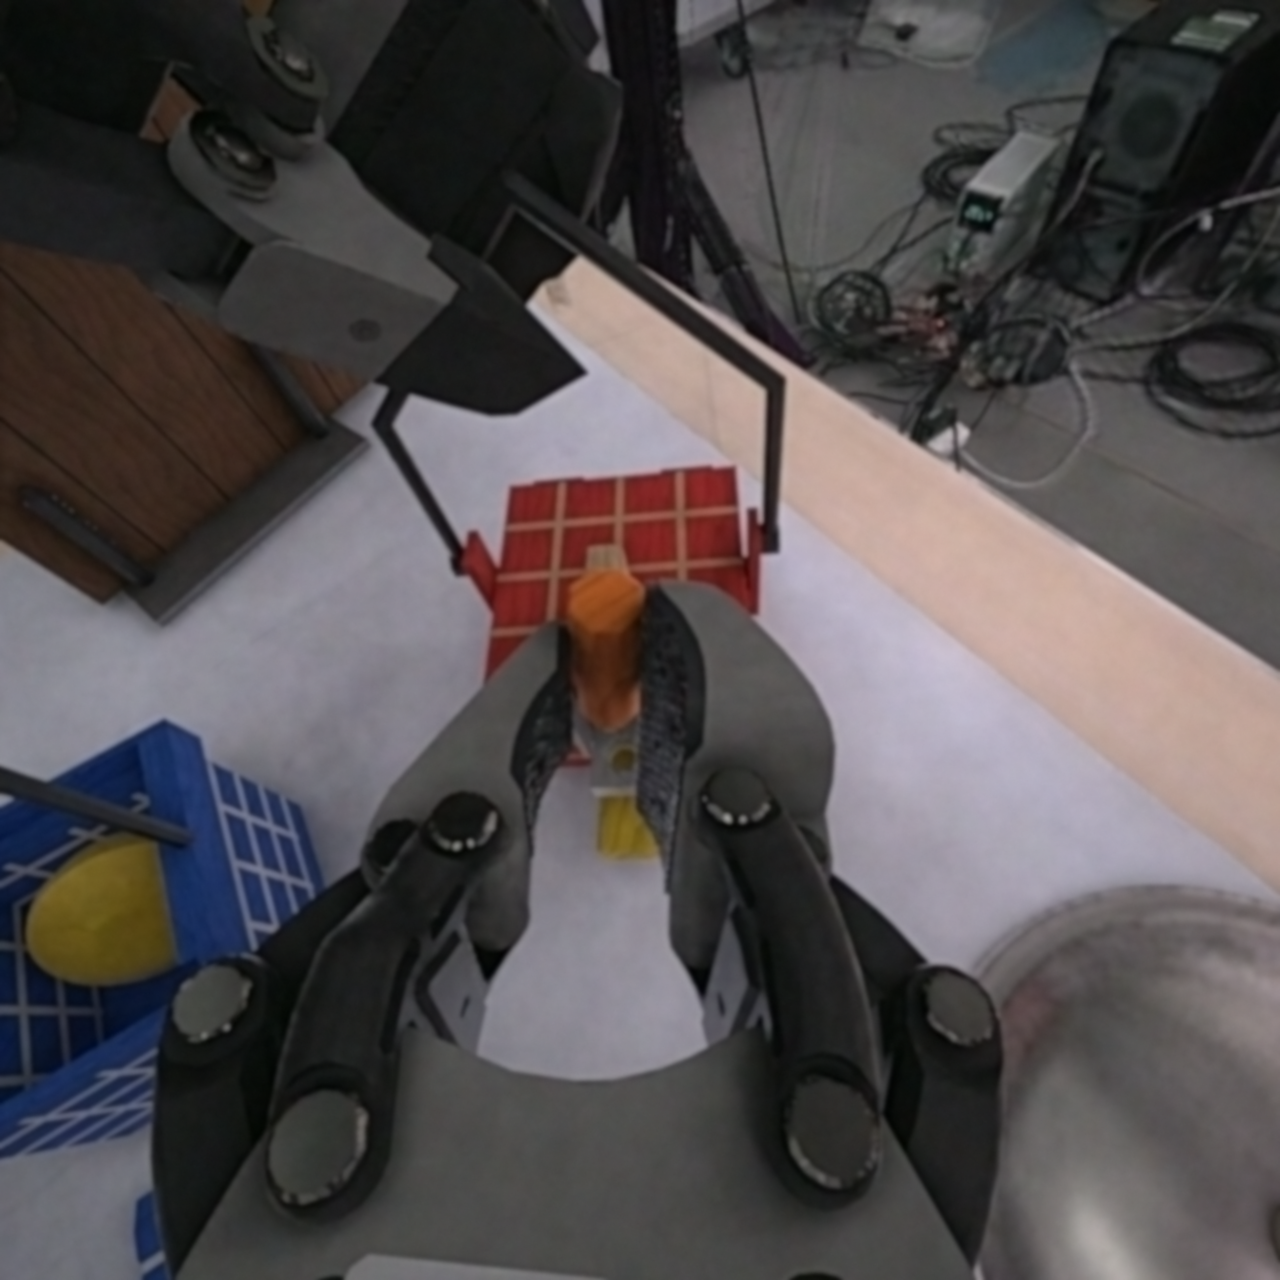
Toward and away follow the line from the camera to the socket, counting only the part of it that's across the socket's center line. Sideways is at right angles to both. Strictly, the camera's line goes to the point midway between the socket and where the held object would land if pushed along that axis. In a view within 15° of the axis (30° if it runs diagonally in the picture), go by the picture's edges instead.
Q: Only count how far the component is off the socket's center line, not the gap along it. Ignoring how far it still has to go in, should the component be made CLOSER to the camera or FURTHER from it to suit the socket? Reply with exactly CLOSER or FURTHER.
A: CLOSER
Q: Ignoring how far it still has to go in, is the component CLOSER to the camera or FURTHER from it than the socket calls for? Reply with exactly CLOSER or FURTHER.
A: FURTHER
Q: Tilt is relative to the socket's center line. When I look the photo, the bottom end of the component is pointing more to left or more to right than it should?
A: left
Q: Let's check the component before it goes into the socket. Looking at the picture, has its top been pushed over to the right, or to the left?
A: Right
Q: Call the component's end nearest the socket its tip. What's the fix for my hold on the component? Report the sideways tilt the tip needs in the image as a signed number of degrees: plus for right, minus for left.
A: 8.0°
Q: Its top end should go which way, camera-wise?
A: Away from the camera.
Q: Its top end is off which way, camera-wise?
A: Toward the camera.
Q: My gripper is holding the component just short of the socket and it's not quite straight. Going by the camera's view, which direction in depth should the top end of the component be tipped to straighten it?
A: Away from the camera
